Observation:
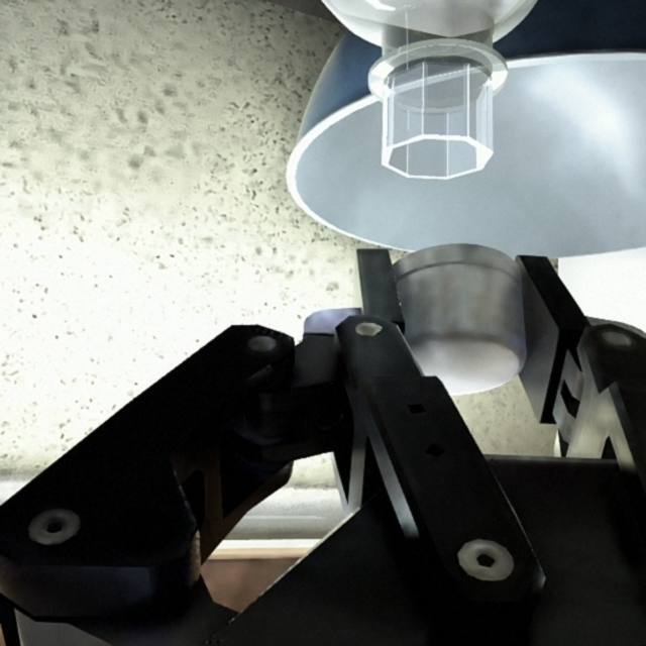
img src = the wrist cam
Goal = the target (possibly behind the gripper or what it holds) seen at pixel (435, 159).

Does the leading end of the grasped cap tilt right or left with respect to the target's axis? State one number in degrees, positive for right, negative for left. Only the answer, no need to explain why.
-3
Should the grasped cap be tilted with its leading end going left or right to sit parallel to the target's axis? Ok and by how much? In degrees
Right, 3°
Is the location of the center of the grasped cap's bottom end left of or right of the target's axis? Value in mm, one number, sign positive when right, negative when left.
3.6
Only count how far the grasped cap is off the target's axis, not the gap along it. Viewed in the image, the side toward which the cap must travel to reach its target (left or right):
Left
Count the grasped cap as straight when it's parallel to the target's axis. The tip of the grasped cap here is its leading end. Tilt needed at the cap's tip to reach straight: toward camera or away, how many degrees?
Toward, 19°
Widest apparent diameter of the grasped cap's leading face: 141 px
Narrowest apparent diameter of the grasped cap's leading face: 74 px
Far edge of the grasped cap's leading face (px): (450,317)
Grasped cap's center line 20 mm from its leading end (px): (455,361)
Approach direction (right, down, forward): [0.04, -0.98, 0.18]
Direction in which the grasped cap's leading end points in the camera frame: [0.03, -0.87, 0.50]
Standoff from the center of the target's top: 30.2 mm
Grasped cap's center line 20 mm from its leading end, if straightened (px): (449,369)
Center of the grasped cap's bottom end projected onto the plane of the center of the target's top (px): (450,158)
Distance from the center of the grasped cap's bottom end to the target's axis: 3.6 mm
